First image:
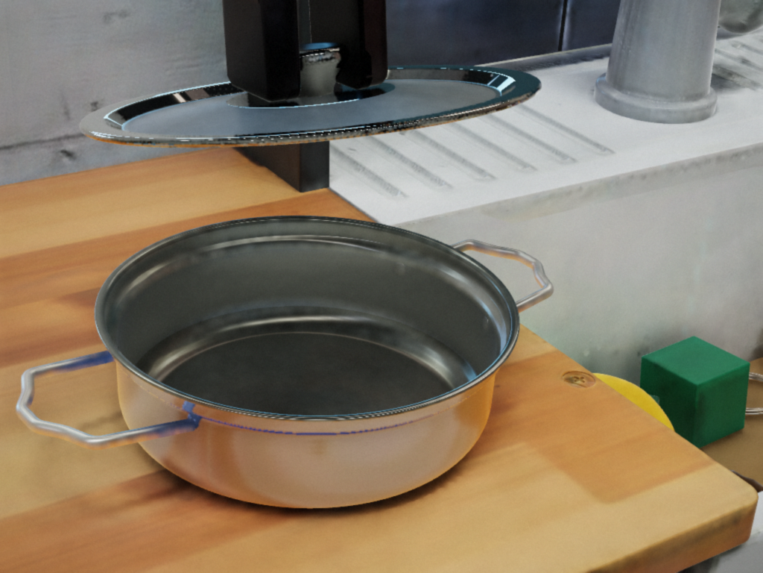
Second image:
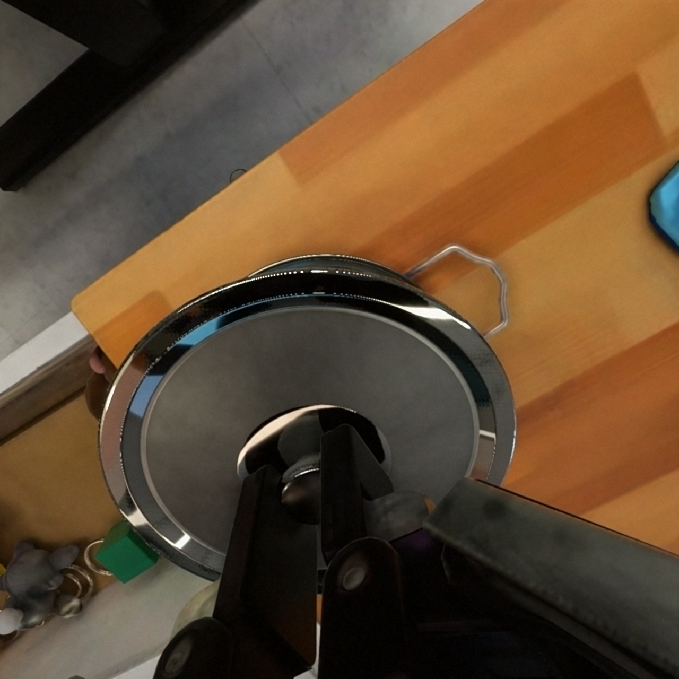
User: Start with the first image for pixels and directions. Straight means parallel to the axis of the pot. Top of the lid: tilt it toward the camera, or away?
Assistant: Toward

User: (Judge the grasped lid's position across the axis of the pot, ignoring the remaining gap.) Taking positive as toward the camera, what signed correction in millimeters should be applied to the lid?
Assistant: -5.8 mm

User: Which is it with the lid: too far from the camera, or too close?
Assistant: Too close to the camera, 5.8 mm.

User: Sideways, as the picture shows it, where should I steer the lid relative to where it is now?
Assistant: Further right

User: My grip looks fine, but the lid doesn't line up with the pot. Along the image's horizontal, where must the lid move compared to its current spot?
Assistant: To the right of it.

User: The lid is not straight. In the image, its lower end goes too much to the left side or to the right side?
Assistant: right
